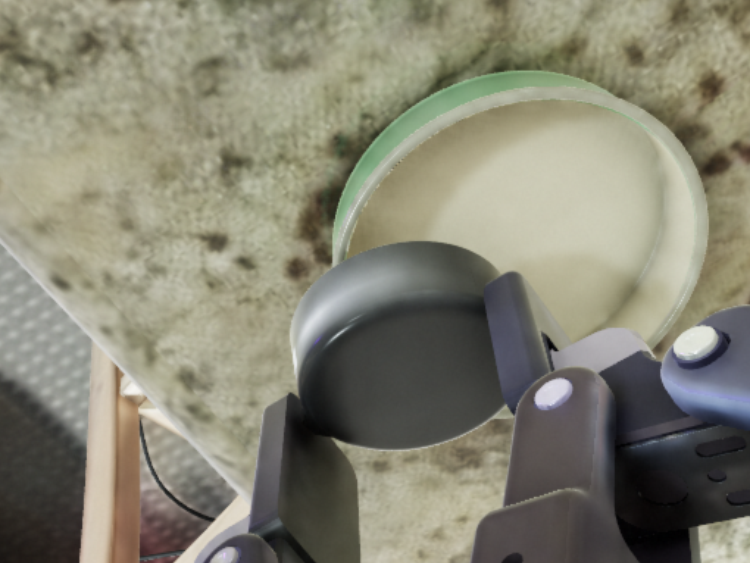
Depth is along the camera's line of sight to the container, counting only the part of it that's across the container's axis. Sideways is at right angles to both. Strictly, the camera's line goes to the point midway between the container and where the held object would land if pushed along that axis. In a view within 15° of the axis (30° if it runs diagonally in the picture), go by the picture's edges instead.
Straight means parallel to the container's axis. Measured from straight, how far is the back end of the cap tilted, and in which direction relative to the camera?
10.7°, away from the camera

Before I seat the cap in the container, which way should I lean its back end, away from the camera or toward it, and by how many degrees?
Toward the camera, by 10.7 degrees.

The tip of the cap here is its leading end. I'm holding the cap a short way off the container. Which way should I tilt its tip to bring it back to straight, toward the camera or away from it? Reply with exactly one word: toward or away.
away

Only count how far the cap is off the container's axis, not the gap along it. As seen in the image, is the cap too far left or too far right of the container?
Too far left

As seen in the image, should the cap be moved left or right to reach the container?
Right

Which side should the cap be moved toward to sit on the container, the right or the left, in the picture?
right

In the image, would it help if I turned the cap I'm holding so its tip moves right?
No
